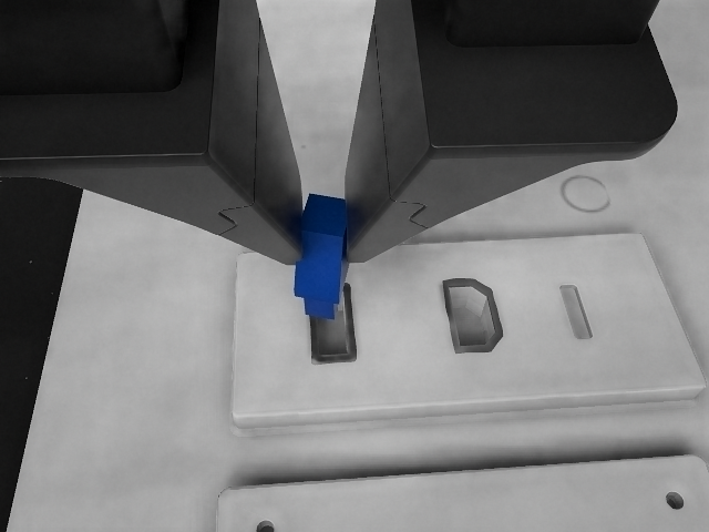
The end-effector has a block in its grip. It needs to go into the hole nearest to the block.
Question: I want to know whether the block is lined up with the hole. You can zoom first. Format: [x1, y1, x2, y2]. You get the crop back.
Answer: [240, 150, 510, 420]
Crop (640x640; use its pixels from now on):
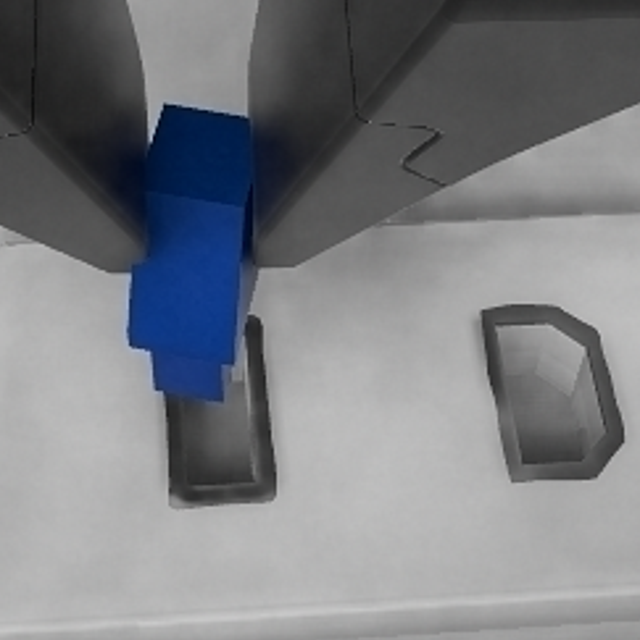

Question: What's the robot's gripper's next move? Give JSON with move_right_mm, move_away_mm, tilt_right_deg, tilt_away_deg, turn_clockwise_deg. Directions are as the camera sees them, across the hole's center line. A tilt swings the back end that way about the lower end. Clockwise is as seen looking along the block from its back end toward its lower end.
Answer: {"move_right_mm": 0.5, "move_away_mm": 0.5, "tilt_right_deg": 0, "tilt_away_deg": 2, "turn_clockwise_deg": -16}

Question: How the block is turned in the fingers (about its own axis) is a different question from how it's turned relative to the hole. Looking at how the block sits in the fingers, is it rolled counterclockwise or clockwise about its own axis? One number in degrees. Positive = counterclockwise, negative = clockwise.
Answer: -14

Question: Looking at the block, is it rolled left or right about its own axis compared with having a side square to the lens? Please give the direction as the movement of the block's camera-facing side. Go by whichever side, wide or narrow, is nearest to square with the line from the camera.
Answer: left
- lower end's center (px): (209, 317)
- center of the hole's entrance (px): (217, 406)
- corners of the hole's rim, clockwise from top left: (179, 335), (245, 331), (257, 483), (186, 487)
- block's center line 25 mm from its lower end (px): (203, 162)
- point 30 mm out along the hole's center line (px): (213, 240)
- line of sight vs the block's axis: 33 degrees
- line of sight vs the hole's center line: 31 degrees
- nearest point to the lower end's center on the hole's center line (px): (215, 313)
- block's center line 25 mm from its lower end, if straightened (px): (205, 155)
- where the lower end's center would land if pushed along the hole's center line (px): (212, 411)
